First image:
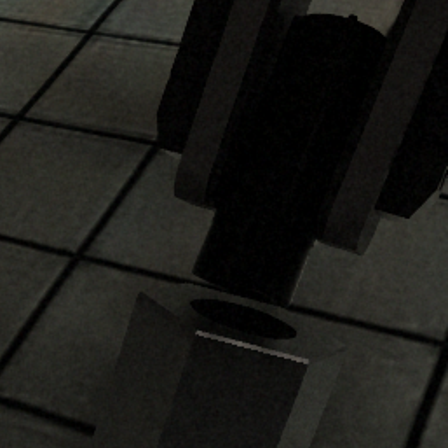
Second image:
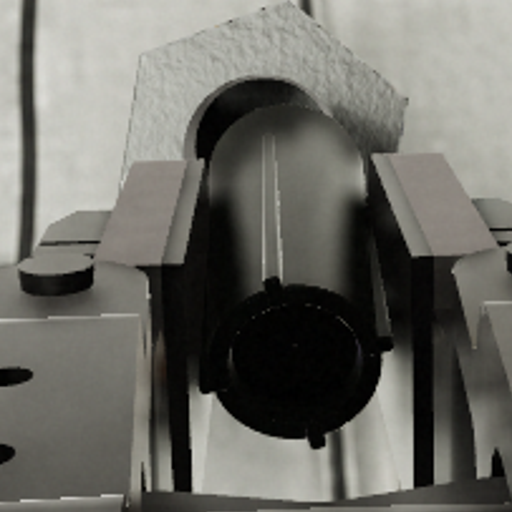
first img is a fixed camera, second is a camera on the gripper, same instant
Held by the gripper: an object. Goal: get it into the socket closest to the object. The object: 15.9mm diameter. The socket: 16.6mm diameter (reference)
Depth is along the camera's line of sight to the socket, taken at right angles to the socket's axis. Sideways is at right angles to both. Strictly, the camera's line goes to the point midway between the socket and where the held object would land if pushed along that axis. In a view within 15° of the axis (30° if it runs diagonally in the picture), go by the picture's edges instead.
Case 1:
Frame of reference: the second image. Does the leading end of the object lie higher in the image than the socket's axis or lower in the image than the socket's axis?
lower
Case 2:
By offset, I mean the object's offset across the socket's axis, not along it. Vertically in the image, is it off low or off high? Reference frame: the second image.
Low
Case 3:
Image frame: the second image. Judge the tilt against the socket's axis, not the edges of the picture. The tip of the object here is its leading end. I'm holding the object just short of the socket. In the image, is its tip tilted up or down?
Up
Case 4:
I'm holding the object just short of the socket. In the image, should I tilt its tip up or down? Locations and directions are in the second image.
Down
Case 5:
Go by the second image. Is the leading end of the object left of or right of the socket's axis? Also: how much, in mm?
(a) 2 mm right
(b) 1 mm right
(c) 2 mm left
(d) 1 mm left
a
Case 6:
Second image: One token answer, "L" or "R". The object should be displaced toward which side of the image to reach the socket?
L
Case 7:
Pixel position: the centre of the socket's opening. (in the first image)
(243, 318)
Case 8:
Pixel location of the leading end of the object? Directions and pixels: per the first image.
(239, 289)
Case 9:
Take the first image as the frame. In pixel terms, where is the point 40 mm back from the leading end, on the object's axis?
(339, 41)
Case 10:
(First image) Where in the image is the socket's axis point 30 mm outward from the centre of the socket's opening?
(311, 124)
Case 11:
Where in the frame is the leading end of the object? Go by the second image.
(286, 176)
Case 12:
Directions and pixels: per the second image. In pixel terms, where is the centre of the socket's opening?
(262, 153)
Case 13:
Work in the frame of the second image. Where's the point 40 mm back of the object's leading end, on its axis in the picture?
(294, 356)
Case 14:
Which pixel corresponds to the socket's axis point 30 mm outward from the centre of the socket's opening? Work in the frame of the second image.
(259, 165)
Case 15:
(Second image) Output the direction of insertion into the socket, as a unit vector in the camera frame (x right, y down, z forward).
[-0.04, -0.07, 1.00]
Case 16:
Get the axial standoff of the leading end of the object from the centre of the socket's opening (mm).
4 mm
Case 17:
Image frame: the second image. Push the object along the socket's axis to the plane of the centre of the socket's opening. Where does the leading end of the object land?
(285, 174)
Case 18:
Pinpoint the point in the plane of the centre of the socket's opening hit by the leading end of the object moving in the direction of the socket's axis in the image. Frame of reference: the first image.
(231, 310)
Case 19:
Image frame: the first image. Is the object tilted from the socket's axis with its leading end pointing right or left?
left
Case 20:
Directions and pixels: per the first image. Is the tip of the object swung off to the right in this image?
No.
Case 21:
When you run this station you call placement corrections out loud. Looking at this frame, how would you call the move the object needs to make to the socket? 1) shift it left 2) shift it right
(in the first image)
2
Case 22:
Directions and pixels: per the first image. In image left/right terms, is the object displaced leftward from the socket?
Yes
